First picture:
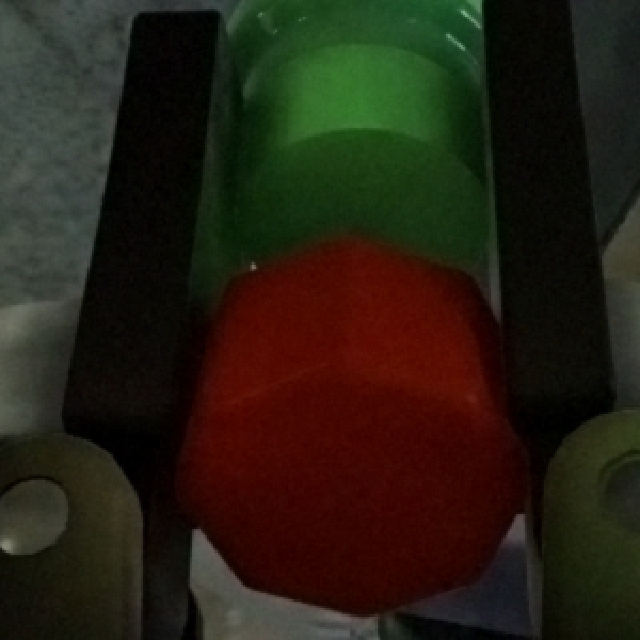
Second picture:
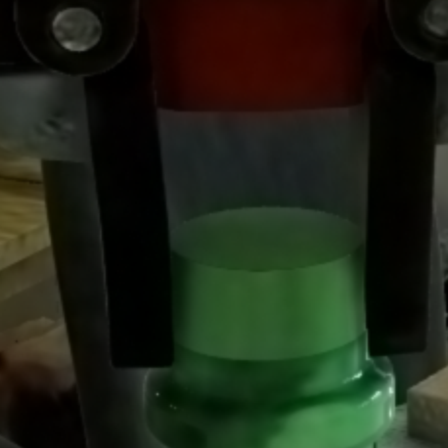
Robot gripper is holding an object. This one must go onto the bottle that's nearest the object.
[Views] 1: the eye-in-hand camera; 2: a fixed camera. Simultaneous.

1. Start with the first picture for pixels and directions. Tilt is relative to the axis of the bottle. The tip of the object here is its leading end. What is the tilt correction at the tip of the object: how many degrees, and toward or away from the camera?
11° toward the camera

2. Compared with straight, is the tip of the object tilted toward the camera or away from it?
The tip is tilted 11° away from the camera.

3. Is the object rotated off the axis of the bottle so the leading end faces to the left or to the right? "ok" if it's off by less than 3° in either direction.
ok
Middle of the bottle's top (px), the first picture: (364, 226)
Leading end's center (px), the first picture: (359, 371)
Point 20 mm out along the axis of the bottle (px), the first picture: (358, 419)
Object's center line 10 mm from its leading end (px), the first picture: (353, 465)
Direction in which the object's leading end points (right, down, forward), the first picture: [-0.01, -0.48, 0.88]
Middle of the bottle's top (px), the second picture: (266, 236)
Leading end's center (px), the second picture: (261, 103)
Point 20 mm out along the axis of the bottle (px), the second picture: (260, 62)
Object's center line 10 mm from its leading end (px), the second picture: (257, 10)
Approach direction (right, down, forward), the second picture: [-0.03, 0.93, 0.36]
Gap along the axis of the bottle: 15.5 mm
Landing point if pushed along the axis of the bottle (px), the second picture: (265, 237)
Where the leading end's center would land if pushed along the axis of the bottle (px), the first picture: (363, 228)

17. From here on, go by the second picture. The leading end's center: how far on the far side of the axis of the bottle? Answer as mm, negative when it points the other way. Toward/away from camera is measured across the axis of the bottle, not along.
-0.2

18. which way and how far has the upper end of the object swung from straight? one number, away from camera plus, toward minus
+11°

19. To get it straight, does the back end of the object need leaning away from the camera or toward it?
Toward the camera
